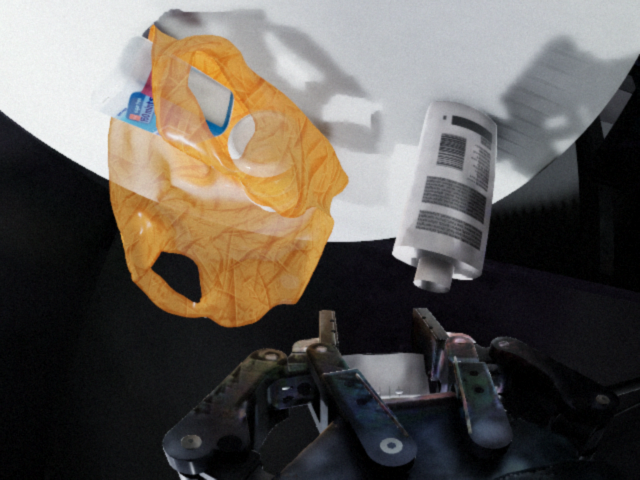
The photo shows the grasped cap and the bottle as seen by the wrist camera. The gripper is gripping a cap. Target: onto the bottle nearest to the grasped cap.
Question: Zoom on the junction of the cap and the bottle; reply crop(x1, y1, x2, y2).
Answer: crop(290, 240, 480, 430)
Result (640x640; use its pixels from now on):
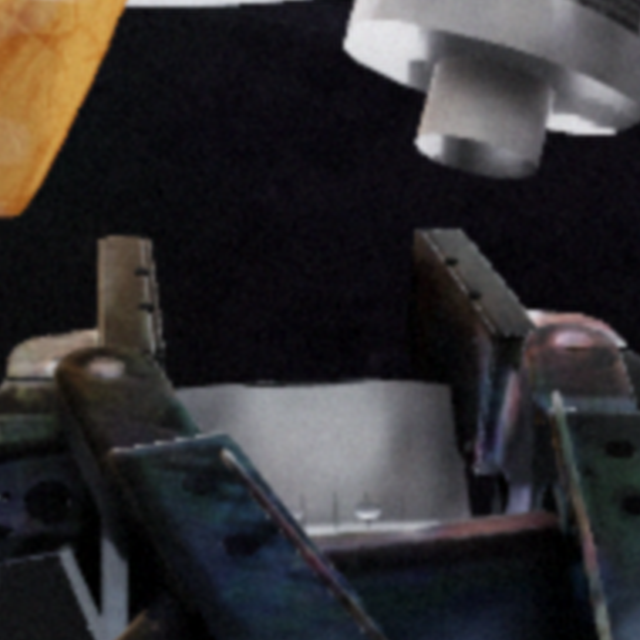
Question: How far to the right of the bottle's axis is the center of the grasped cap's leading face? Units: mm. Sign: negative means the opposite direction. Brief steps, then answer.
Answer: Leading end at (294, 408), bottle at (476, 158)
Gap along the axis ≈ 40.7 mm
Pushed straight on, it lands at (374, 144)
Its miss has a component of 102.2 px to the left
Scale that way ≈ 6.77 px/mm
Offset = 102.2 / 6.77 = 15.1 mm
Final answer: -15.1
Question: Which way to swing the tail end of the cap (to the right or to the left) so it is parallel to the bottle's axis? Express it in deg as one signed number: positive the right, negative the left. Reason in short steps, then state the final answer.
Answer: Leading end at (294, 408)
10 mm back along its center line: (297, 476)
If it were straight, that would be at (272, 474)
The difference has a component of 25.1 px to the right
At about 7.03 px/mm, that's 25.1 / 7.03 = 3.6 mm
Its tail end leans asin(3.6 / 10) = 21° that way, so its leading end points to the left
Final answer: -21
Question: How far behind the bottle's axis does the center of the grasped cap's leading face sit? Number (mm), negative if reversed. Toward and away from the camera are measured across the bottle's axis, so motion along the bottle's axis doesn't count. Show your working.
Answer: Leading end at (294, 408), bottle at (476, 158)
Gap along the axis ≈ 40.7 mm
Pushed straight on, it lands at (374, 144)
Its miss has a component of 12.2 px away from the viewer
Scale that way ≈ 1.75 px/mm
Offset = 12.2 / 1.75 = 7.0 mm
Final answer: +7.0
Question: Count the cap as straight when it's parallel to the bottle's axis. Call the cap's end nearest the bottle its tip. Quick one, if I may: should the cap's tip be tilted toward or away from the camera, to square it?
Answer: Toward
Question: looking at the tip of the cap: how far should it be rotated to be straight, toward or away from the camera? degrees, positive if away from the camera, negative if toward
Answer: -15°
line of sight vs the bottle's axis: 75 degrees
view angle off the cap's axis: 75 degrees
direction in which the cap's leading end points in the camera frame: [0.01, -0.80, 0.59]
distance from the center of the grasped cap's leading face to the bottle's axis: 16.6 mm
